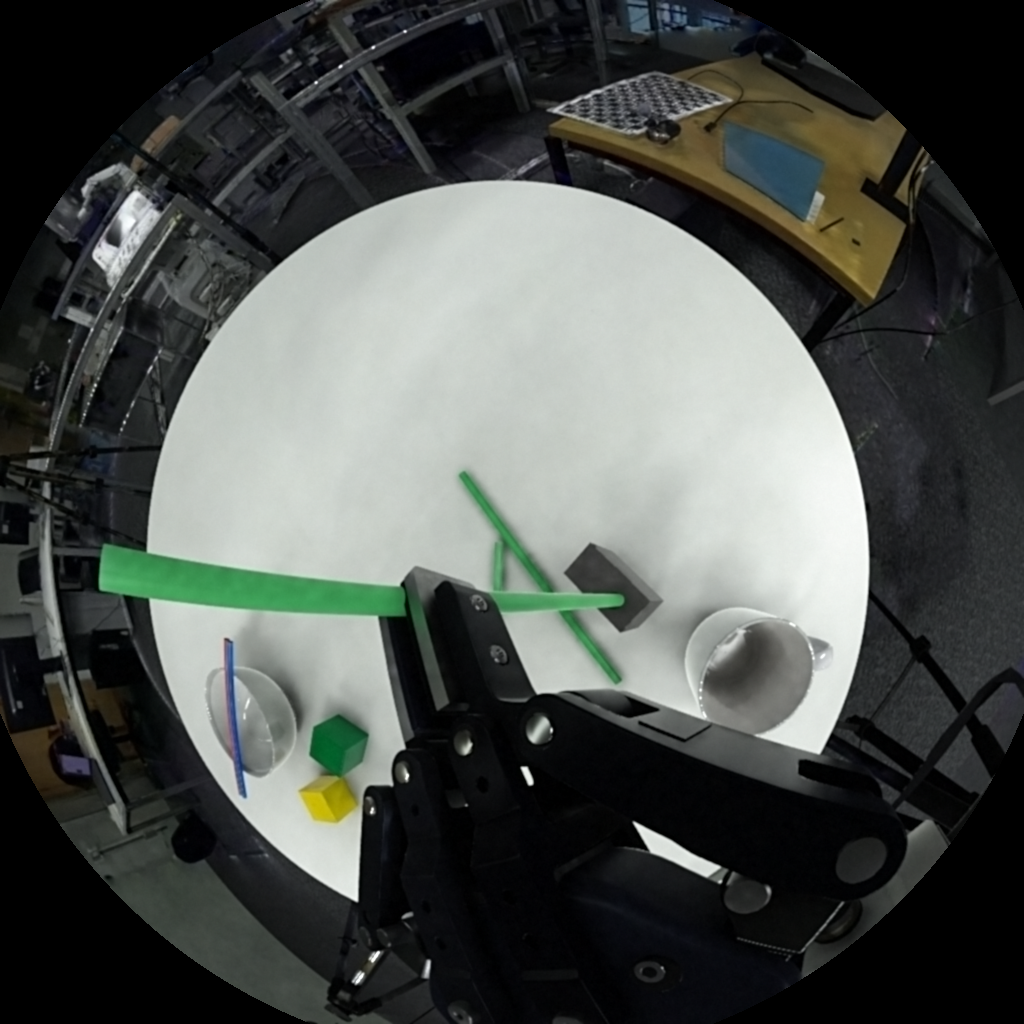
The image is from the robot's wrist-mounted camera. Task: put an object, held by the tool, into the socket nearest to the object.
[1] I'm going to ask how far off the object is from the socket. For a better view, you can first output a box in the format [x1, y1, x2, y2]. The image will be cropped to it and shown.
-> [590, 530, 690, 630]
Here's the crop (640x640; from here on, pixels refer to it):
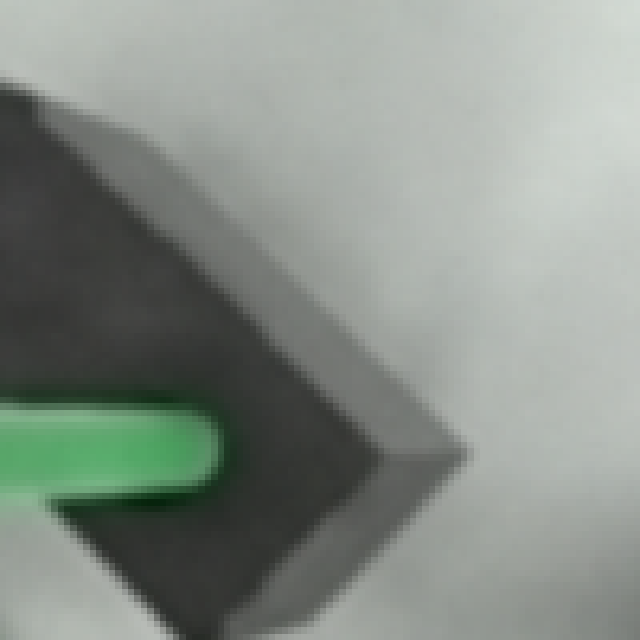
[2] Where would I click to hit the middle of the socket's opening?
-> (155, 453)
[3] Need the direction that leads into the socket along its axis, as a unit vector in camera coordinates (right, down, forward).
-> [0.53, 0.21, 0.82]
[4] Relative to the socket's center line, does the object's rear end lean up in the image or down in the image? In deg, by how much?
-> down, 1°
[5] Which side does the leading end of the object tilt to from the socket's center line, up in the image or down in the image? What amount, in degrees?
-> up, 1°
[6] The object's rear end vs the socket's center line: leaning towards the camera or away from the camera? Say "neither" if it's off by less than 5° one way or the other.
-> neither
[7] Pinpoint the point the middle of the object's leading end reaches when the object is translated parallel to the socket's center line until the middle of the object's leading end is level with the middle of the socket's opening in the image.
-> (192, 449)
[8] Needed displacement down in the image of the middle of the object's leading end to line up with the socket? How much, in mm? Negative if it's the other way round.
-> 0
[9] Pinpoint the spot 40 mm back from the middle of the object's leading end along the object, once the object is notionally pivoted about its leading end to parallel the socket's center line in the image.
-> (55, 448)
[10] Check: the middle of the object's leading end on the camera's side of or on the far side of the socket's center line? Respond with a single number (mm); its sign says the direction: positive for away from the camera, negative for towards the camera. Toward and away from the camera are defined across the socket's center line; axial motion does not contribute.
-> -4
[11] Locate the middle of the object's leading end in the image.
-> (182, 449)
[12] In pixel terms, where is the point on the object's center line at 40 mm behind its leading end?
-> (45, 455)
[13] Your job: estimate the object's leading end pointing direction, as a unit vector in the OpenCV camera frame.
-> [0.55, 0.20, 0.81]
